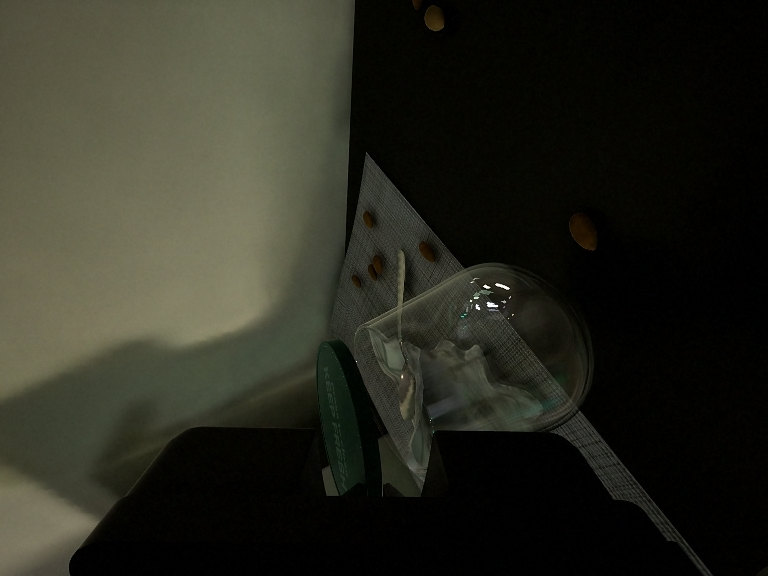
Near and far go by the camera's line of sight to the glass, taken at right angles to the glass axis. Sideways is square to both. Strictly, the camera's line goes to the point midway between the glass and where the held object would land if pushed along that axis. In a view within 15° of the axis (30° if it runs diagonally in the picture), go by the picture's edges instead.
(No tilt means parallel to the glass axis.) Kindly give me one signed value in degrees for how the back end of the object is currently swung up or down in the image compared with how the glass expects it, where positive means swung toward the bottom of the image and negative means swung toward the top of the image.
-11°
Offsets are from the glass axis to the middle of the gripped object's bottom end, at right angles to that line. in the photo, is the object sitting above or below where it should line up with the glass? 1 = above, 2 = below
2
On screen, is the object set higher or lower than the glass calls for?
lower
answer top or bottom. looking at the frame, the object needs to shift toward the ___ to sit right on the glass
top
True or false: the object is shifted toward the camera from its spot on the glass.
False
